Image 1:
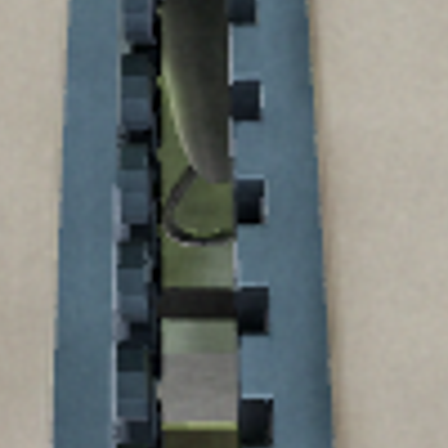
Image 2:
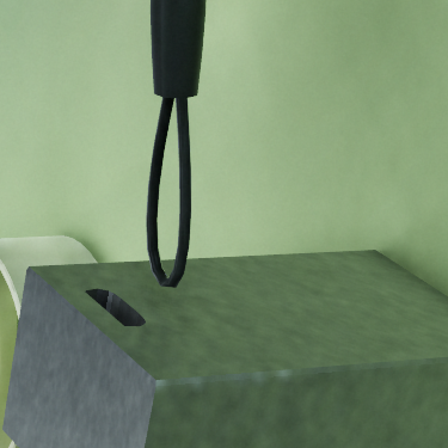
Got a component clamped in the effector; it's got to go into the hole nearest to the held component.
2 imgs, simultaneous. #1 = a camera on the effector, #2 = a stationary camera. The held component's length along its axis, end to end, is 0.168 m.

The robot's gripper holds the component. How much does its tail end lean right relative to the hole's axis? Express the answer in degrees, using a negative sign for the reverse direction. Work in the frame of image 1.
0

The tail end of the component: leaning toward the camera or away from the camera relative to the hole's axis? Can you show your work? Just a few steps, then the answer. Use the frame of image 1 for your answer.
If it were straight, the component would be seen about 26° from end-on
It's seen about 19° from end-on
Its tail end leans 26 - 19 = 7° toward the camera, so its leading end points away from the camera
Final answer: toward

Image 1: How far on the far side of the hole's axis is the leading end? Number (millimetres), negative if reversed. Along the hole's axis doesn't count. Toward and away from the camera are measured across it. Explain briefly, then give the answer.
Image 1: leading end at (203, 241), hole at (198, 303)
Image 2: leading end at (165, 287), hole at (117, 307)
Let g be the gap along the axis, d the offset away from image 1's camera, and s the offset to the right in image 1
s ≈ -0.1 mm
In image 1 it looks 6.6 mm out along the axis: 0.39 g + 0.92 d = 6.6
In image 2 it looks 3.4 mm out along the axis: 0.93 g + 0.17 d - 0.33 s = 3.4
Solving: g = 2.5 mm, d = 6.1 mm
Final answer: 6.1
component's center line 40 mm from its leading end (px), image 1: (218, 73)
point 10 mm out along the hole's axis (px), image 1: (202, 264)
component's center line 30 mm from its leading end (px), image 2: (183, 50)
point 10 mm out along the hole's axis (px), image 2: (130, 231)
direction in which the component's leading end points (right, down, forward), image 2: [-0.02, 0.89, 0.46]
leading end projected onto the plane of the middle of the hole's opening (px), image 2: (161, 306)
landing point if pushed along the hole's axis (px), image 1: (202, 252)

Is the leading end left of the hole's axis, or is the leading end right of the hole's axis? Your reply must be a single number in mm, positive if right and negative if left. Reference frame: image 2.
5.3

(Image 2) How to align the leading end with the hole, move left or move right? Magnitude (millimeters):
left, 5.3 mm

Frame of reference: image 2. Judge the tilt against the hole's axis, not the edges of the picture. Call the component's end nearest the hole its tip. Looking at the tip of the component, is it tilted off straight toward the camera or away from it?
Away

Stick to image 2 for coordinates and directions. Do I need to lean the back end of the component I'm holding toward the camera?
No.
